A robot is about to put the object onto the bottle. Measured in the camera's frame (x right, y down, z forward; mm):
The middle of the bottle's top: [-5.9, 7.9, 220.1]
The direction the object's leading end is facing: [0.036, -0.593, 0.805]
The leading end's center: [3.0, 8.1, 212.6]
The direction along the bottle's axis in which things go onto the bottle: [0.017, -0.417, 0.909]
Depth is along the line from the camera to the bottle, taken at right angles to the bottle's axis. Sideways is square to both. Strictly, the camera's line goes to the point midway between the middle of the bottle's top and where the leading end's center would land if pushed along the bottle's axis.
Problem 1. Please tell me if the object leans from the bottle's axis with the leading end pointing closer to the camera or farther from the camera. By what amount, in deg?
Closer, 11.8 degrees
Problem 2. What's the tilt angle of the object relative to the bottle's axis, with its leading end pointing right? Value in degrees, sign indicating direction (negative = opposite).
0.5
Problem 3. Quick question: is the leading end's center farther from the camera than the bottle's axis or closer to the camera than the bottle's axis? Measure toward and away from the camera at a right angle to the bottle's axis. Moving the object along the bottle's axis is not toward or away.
Closer
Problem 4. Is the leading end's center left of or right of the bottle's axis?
Right
